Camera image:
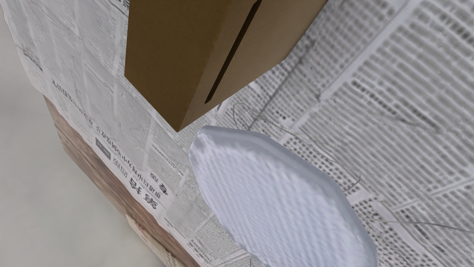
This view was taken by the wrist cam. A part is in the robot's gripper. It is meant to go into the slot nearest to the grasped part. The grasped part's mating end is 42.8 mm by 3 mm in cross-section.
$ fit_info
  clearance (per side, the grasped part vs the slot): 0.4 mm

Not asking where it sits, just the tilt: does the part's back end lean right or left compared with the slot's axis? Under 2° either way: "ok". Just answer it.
ok
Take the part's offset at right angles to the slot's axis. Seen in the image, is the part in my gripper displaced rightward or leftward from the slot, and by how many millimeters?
Leftward, 21 mm
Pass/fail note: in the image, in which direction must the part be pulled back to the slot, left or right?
Right
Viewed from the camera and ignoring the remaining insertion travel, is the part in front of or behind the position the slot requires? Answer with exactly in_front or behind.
in_front
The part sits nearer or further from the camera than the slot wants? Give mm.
Nearer, 11 mm.
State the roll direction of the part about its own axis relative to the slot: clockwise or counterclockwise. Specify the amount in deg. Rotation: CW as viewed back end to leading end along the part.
1.4° counterclockwise
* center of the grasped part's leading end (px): (194, 138)
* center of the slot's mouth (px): (227, 62)
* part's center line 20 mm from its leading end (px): (247, 196)
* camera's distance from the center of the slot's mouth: 8.6 cm
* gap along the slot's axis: 12 mm
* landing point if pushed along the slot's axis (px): (163, 105)
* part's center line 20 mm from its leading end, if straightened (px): (248, 195)
